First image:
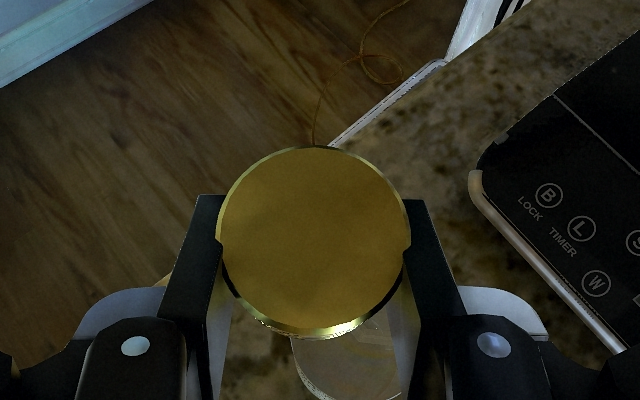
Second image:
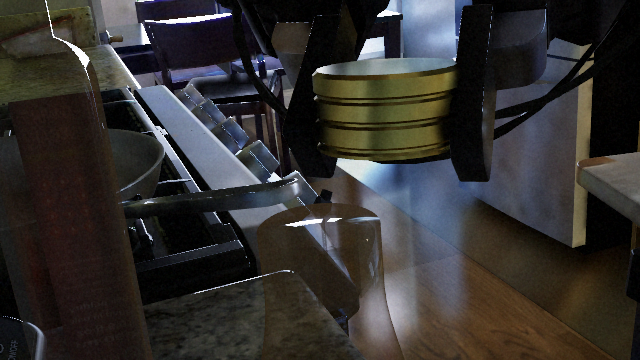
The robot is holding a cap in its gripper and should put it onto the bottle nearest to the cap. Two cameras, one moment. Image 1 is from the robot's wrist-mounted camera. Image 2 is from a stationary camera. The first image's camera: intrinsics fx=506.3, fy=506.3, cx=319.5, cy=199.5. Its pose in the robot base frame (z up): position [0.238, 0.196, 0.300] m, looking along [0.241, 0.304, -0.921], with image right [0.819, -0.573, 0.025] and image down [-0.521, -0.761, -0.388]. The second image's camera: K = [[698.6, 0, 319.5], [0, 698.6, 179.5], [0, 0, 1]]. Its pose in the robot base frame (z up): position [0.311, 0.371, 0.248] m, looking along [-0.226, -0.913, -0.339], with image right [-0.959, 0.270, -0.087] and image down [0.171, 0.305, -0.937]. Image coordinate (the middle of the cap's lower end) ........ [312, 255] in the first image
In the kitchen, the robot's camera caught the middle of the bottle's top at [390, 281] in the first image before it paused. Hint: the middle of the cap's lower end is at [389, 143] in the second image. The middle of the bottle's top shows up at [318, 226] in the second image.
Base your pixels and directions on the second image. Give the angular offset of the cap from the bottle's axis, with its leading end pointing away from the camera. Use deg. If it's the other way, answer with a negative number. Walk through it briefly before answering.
Leading end at [389, 143]
10 mm back along its center line: [387, 102]
If it were straight, that would be at [386, 103]
The difference has a component of 0.9 px further from the camera
At about 1.06 px/mm, that's 0.9 / 1.06 = 0.8 mm
Its upper end leans asin(0.8 / 10) = 5° that way, so its leading end points nearer to the camera
Final answer: -5
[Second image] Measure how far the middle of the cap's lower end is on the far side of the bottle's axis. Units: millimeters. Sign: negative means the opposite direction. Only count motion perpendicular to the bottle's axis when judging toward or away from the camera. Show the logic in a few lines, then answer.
The second image: leading end at [389, 143], bottle at [318, 226]
The first image: leading end at [312, 255], bottle at [390, 281]
Let g be the gap along the axis, d the offset away from the second image's camera, and s the offset to the right in the second image
s ≈ 19.0 mm
In the second image it looks 17.9 mm out along the axis: 0.92 g + 0.4 d - 0.02 s = 17.9
In the first image it looks -16.5 mm across the axis (right is positive): 0.8 d - 0.6 s = -16.5
Solving: g = 22.6 mm, d = -6.4 mm
Final answer: -6.4
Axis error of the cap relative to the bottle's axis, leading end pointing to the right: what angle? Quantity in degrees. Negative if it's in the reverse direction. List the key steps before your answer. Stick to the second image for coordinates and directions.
Leading end at [389, 143]
10 mm back along its center line: [387, 102]
If it were straight, that would be at [386, 103]
The difference has a component of 0.9 px to the right
At about 4.29 px/mm, that's 0.9 / 4.29 = 0.2 mm
Its upper end leans asin(0.2 / 10) = 1° that way, so its leading end points to the left
Final answer: -1
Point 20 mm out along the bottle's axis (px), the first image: [405, 259]
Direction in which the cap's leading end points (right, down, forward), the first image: [-0.03, 0.31, 0.95]
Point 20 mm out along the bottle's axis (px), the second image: [311, 153]
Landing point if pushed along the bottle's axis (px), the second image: [393, 231]
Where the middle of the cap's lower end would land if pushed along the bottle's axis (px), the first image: [311, 281]
